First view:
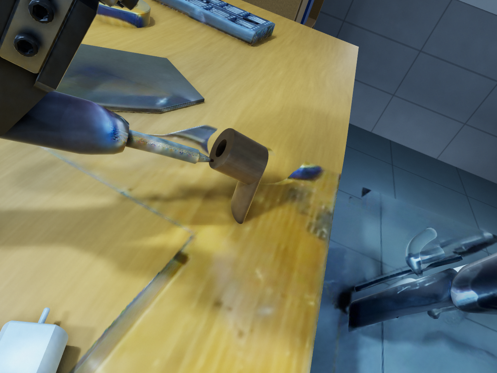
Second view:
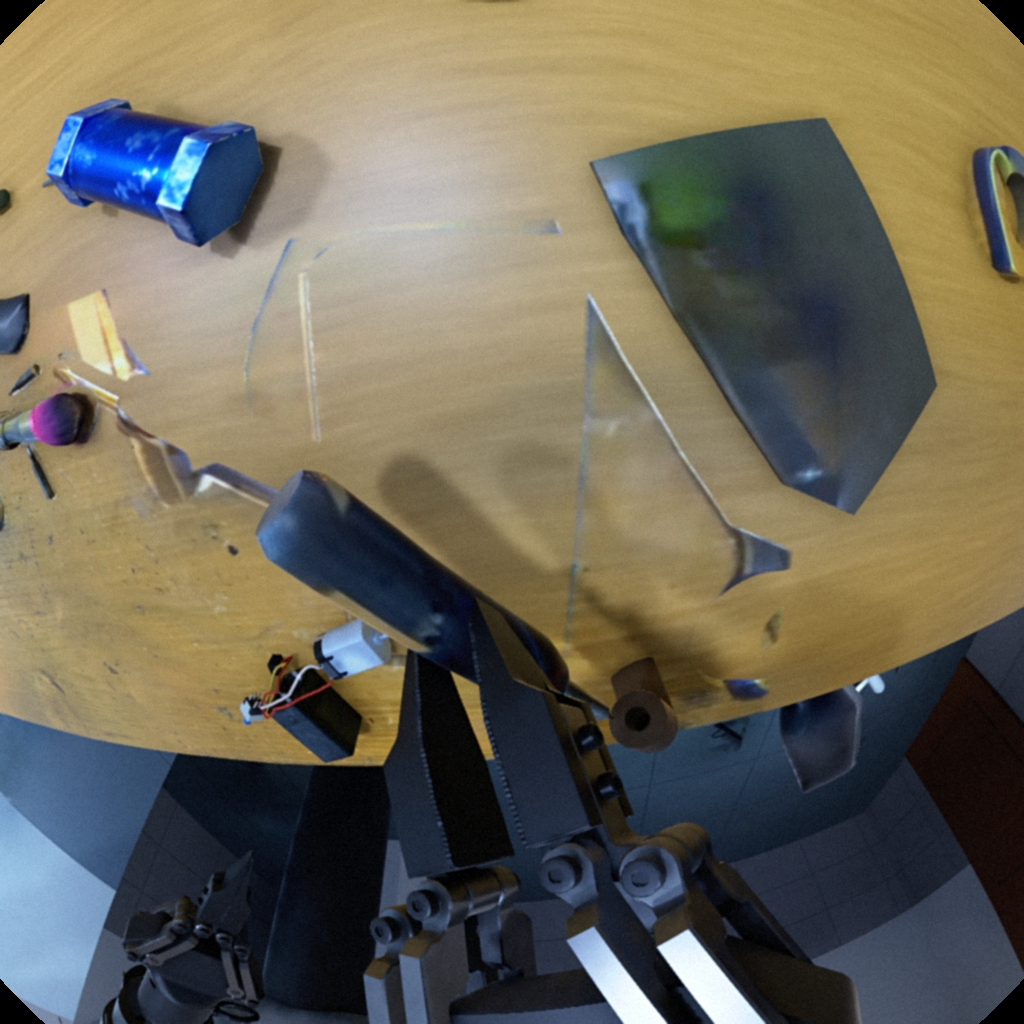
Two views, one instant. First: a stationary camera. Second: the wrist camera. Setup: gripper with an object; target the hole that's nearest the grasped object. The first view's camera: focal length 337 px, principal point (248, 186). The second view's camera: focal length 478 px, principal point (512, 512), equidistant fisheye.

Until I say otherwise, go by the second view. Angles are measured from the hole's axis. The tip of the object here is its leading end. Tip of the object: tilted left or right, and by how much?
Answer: Right by 9.0°
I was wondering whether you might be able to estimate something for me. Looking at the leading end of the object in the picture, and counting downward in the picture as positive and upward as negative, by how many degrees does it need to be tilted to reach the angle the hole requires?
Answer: -7.4°
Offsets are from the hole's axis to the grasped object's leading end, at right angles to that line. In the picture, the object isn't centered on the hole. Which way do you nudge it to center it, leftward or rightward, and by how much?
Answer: Rightward, 8.2 mm
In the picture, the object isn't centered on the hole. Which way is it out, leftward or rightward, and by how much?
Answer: Leftward, 8.2 mm
